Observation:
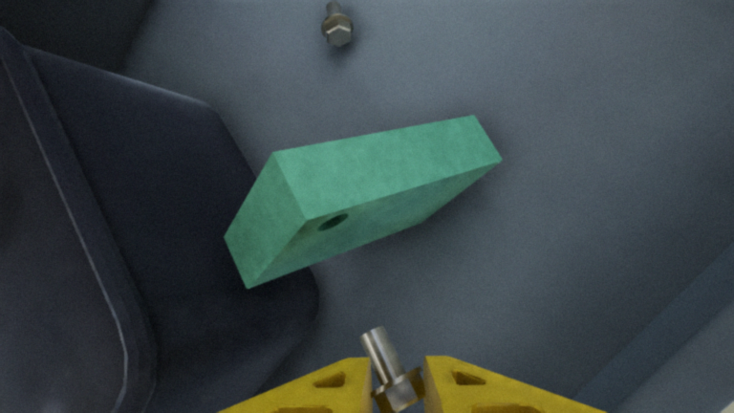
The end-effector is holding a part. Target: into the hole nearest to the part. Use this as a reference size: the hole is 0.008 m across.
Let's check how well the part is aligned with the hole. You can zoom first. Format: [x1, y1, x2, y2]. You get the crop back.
[190, 143, 460, 413]
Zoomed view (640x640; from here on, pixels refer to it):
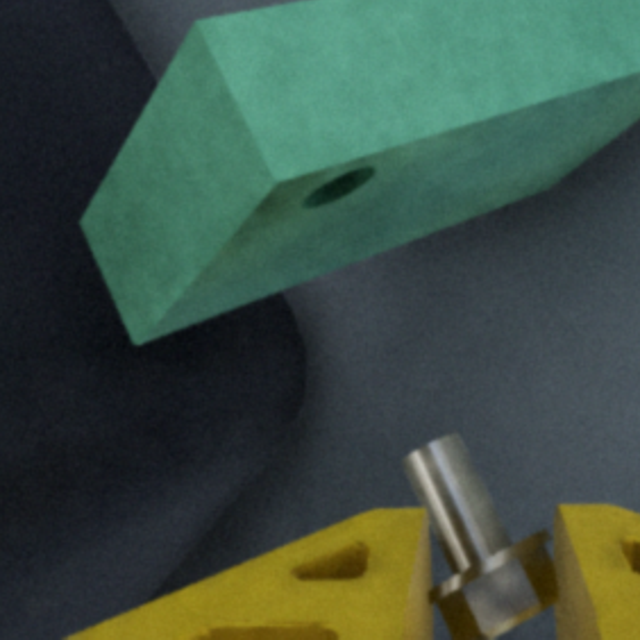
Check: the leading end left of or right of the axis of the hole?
Left
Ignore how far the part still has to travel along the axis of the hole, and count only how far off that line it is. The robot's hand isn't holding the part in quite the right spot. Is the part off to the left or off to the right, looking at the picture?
It's off to the left.
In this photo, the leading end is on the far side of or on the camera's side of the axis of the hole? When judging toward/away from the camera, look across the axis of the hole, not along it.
Far side
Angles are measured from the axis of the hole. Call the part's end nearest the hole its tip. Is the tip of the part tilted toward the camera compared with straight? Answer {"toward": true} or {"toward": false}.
{"toward": false}
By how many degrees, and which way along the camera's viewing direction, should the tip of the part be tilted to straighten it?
7.7° toward the camera
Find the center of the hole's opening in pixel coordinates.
(339,187)
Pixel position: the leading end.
(429,447)
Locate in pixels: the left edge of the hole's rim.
(301,207)
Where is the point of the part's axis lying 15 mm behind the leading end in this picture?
(505,605)
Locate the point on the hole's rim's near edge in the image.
(335,178)
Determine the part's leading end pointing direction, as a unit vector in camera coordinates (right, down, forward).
[-0.44, -0.82, 0.36]
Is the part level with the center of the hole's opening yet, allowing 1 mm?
No
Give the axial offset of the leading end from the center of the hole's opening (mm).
25.3 mm
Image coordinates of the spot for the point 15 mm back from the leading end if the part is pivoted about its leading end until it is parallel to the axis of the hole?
(507,602)
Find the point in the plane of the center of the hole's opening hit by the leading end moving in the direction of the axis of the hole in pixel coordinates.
(310,210)
